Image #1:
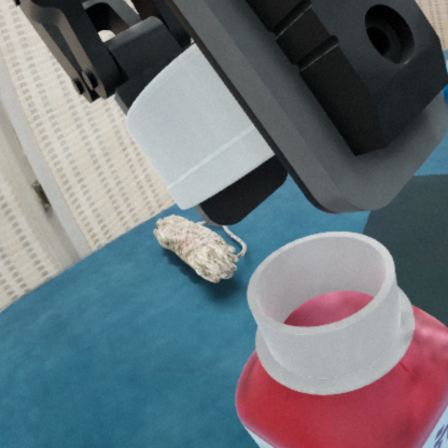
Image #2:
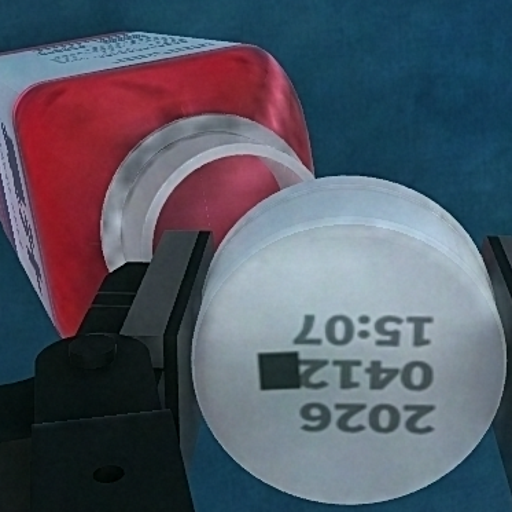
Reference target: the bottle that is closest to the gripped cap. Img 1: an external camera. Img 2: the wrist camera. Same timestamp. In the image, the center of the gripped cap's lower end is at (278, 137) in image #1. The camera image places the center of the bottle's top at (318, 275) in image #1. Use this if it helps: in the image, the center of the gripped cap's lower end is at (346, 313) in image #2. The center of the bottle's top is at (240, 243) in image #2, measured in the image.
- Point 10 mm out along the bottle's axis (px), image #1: (308, 240)
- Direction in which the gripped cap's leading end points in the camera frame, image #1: [0.58, 0.80, 0.17]
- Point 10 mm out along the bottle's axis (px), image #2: (259, 256)
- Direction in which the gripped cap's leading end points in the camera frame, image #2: [0.02, -0.28, 0.96]
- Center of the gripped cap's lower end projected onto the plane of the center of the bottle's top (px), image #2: (264, 258)
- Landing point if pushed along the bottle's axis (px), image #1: (322, 290)
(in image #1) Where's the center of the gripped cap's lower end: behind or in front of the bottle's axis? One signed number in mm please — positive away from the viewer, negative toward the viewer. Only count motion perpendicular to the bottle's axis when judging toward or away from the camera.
-5.1
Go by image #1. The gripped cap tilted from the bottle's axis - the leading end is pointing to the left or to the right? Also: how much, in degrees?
Right, 19°
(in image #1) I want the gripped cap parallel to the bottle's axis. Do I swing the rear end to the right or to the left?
Right
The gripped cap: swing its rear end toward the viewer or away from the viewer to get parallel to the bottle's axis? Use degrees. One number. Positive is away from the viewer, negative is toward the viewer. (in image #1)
-14
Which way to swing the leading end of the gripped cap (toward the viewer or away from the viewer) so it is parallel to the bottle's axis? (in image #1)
Away
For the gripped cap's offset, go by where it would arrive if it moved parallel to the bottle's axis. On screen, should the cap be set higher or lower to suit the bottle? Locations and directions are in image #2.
higher
